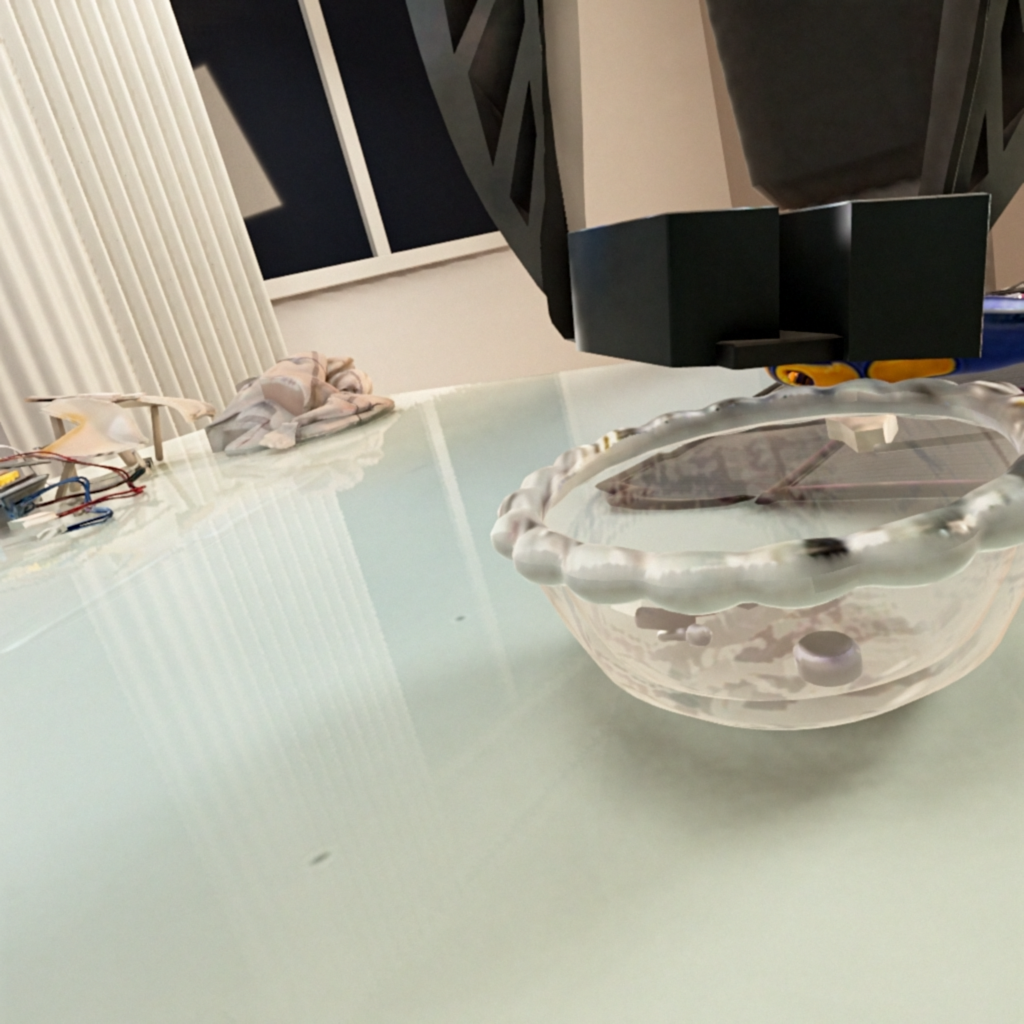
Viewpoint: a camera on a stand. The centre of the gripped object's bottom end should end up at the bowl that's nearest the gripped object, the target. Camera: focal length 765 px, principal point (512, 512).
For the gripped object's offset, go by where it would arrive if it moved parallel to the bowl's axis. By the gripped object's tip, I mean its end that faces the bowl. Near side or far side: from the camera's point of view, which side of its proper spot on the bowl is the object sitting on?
Near side
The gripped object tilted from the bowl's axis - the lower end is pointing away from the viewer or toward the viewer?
Toward
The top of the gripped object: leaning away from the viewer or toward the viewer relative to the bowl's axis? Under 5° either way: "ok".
ok
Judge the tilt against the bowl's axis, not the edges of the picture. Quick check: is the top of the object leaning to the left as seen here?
No.
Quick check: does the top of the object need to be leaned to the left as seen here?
Yes.
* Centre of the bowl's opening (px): (757, 453)
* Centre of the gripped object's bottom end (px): (742, 346)
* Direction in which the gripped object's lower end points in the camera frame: [0.05, 0.96, 0.29]
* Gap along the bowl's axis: 20 mm
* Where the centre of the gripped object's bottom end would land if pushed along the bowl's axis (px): (763, 477)
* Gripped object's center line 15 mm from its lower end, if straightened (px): (723, 236)
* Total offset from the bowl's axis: 13 mm
